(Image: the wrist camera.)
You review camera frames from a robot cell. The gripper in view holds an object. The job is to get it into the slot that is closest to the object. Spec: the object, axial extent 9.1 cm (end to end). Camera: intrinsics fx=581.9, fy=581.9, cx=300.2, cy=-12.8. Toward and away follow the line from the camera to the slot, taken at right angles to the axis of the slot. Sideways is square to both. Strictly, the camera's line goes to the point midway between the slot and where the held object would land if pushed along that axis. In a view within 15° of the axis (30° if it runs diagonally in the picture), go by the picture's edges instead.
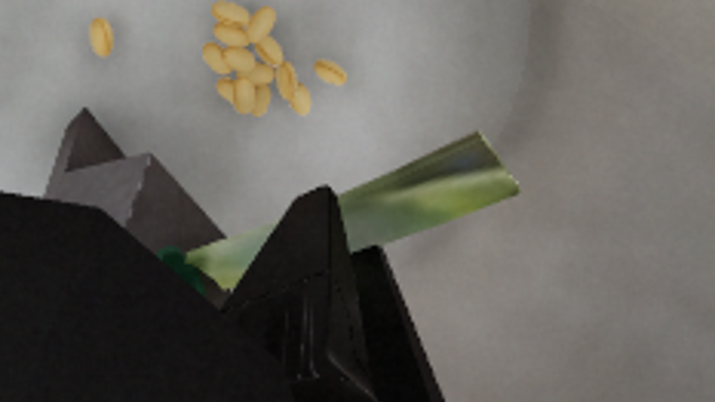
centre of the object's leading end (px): [204, 268]
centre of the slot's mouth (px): [182, 276]
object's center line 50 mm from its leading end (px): [352, 212]
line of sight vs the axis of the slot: 56.4°
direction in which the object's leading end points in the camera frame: [-0.83, 0.45, 0.32]
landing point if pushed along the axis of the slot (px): [200, 269]
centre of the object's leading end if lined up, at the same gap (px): [186, 275]
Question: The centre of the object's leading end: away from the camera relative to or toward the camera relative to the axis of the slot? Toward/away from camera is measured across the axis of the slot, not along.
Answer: away
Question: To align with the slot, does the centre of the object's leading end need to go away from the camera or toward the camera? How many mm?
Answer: toward, 9 mm
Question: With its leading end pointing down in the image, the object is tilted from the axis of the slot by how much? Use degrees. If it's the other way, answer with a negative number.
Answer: 8.6
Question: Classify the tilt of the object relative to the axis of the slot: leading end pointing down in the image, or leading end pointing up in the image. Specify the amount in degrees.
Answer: down, 8.6°
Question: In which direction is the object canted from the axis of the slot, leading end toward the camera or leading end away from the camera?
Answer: away
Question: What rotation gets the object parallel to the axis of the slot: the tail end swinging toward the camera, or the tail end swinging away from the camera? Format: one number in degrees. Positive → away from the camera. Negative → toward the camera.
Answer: 6.1
